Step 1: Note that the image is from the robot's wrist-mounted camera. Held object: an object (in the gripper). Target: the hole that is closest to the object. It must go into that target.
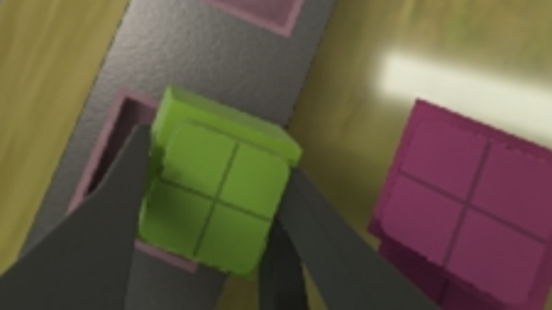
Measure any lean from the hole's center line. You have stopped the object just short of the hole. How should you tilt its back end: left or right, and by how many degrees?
Left, 3.1°

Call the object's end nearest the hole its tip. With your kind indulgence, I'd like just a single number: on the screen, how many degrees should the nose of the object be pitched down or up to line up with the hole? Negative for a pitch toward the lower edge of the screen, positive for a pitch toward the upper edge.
-5.7°

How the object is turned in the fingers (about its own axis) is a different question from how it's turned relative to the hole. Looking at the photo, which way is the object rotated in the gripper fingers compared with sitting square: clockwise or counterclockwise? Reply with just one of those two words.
clockwise

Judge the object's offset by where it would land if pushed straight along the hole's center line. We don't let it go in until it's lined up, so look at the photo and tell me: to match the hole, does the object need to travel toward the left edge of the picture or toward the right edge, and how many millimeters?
Toward the left edge, 12.4 mm

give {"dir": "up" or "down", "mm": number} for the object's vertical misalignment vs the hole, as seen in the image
{"dir": "up", "mm": 7.0}
